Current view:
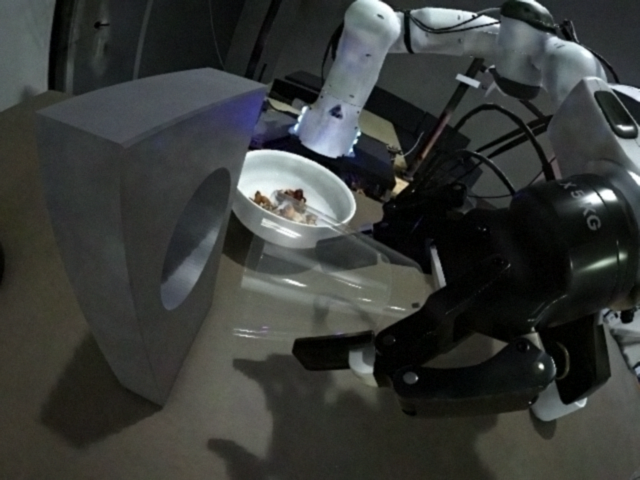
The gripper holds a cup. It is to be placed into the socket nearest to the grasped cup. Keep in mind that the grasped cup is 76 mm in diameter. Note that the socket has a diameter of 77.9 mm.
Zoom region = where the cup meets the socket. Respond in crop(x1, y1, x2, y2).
crop(120, 0, 490, 370)
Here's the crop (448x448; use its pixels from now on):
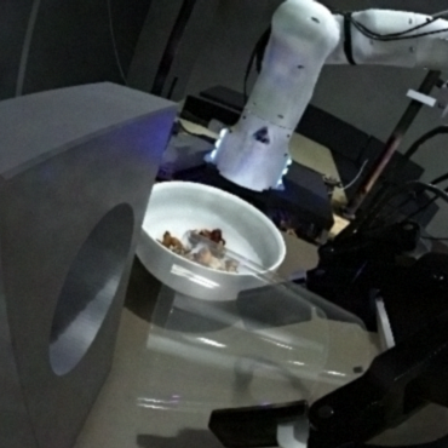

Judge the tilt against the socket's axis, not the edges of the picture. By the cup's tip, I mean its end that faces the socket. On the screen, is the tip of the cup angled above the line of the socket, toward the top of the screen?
No

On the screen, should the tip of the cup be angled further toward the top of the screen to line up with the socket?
Yes
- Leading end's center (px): (161,317)
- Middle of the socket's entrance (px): (95,290)
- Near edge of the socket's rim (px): (66,277)
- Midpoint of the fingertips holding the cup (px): (219,364)
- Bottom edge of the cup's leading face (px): (137,402)
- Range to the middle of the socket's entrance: 14.8 cm
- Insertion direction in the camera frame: [-0.92, -0.38, -0.13]
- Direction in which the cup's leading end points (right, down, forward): [-0.95, -0.29, -0.12]
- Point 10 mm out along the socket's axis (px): (116,299)
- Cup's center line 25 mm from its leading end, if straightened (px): (217,339)
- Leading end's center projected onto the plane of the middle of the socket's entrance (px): (96,289)
